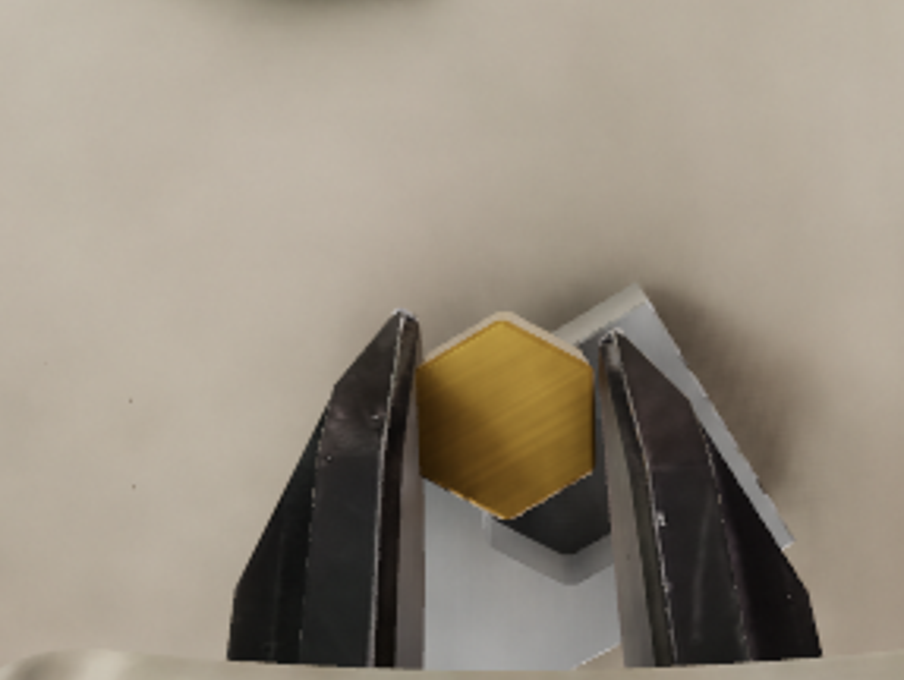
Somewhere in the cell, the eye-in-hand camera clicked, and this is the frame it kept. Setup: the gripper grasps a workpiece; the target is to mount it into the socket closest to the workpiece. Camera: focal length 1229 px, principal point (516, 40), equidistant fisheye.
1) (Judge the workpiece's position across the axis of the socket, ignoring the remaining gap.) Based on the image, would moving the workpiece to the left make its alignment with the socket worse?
Yes

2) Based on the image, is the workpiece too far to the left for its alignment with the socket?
Yes

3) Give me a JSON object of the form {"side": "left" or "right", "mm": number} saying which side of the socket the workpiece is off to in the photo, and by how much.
{"side": "left", "mm": 8.1}

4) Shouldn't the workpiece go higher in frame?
No

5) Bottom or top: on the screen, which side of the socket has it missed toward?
top

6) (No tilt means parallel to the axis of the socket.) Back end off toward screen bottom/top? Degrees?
Toward screen top, 5.8°
